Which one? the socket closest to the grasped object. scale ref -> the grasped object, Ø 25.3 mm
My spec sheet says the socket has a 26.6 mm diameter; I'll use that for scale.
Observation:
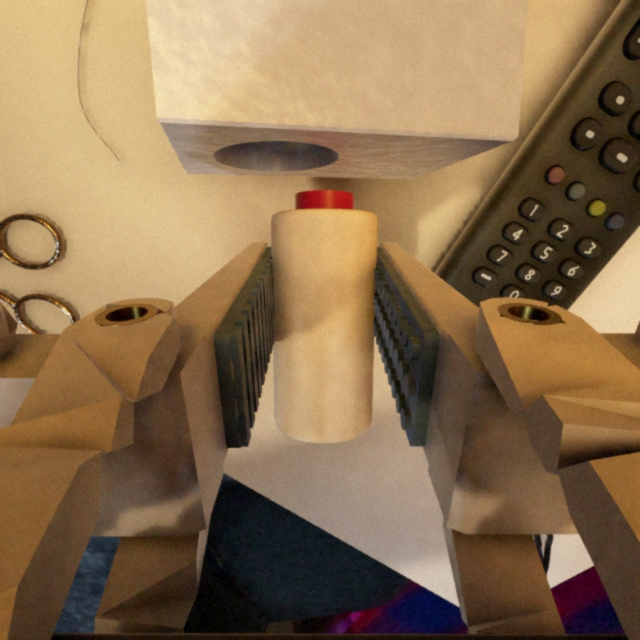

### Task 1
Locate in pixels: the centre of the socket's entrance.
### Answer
[277, 158]
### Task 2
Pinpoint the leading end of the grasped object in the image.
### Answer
[324, 195]
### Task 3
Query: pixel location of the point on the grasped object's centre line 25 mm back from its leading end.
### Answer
[323, 300]
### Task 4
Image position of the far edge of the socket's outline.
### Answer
[281, 171]
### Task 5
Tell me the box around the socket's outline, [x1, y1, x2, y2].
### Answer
[213, 141, 339, 171]
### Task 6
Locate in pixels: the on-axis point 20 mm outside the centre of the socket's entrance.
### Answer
[281, 253]
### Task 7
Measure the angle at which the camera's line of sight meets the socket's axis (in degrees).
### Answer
77
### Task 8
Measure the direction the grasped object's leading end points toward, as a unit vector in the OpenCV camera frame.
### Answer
[0.00, -0.99, -0.17]
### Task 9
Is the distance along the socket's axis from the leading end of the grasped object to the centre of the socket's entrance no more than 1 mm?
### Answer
no
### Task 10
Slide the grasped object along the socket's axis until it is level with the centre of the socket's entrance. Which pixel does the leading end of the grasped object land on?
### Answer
[323, 164]
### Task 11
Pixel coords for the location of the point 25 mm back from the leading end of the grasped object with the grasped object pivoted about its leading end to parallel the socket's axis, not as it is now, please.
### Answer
[326, 300]
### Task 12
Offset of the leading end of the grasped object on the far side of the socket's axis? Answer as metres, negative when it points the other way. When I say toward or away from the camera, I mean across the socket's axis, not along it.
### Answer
0.0065
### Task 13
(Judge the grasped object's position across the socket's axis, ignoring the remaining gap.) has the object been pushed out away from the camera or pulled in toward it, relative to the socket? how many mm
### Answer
pushed out away from the camera, 6.5 mm
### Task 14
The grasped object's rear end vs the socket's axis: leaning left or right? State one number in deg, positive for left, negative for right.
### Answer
1
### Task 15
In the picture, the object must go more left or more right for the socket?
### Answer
More left
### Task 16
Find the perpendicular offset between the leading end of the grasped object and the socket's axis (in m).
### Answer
0.0122
